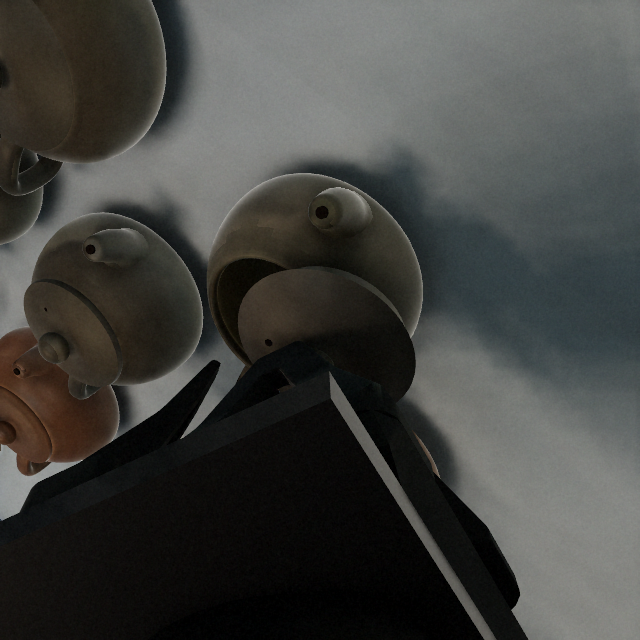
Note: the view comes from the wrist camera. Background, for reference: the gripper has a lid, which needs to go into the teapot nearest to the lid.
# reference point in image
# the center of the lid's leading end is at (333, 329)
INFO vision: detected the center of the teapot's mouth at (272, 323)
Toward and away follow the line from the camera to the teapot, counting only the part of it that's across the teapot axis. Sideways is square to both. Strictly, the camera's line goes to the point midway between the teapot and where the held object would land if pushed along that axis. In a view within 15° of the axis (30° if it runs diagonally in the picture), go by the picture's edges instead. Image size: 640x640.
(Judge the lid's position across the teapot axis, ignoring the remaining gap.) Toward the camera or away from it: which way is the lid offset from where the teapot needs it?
Toward
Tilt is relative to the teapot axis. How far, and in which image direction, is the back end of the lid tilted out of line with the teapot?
10° to the right
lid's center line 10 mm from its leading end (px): (321, 351)
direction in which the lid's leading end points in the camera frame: [0.34, -0.60, 0.72]
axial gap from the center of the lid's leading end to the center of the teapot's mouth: 5.9 mm
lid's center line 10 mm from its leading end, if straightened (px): (315, 348)
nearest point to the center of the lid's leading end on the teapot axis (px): (262, 333)
